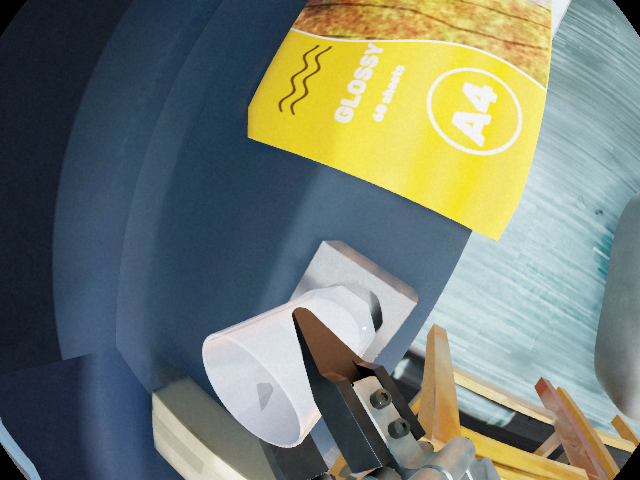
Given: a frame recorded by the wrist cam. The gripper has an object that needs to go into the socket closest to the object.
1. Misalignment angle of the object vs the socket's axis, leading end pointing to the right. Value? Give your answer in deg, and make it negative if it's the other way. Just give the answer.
9
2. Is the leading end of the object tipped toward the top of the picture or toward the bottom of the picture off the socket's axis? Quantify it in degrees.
up, 10 degrees
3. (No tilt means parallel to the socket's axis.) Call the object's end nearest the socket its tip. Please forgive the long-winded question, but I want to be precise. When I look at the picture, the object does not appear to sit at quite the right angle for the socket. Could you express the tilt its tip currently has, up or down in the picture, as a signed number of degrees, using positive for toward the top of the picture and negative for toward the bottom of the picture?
+10°
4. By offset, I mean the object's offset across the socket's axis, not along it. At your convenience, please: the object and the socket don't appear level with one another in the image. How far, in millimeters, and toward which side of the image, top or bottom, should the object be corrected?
Toward the bottom, 6.0 mm
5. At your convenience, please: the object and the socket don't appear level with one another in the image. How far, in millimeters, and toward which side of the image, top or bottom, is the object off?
Toward the top, 6.0 mm
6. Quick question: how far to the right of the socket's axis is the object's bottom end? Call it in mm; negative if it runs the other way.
4.9
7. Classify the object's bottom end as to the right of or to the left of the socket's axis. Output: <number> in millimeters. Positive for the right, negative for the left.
4.9
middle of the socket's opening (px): [348, 314]
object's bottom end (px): [340, 320]
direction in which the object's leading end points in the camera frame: [0.54, -0.18, 0.82]
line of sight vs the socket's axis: 24 degrees
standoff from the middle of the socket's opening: 30.1 mm
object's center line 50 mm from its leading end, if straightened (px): [295, 356]
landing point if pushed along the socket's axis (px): [355, 306]
